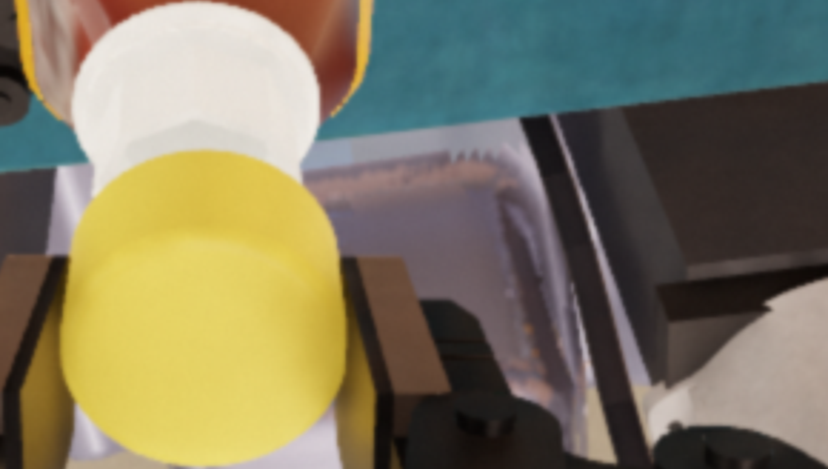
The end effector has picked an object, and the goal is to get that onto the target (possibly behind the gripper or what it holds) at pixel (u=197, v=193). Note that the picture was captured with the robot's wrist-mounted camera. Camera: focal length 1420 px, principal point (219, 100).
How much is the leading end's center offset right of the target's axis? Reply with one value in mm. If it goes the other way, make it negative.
1
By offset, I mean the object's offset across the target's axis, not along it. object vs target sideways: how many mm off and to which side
1 mm, right
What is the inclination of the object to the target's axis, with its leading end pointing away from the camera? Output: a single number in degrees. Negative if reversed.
9.2
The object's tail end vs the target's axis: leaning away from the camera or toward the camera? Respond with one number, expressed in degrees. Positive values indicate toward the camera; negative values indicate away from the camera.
9.2
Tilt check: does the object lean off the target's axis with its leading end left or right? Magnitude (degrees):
0.3° right
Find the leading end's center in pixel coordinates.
(204, 267)
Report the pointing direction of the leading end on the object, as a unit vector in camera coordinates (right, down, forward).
[-0.01, -0.44, 0.90]
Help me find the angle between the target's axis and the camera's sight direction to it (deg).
39.3
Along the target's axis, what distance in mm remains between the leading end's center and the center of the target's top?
13 mm
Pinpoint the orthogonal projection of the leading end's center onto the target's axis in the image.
(198, 266)
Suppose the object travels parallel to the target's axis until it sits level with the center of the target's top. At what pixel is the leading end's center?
(203, 193)
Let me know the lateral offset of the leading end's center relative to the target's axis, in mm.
1
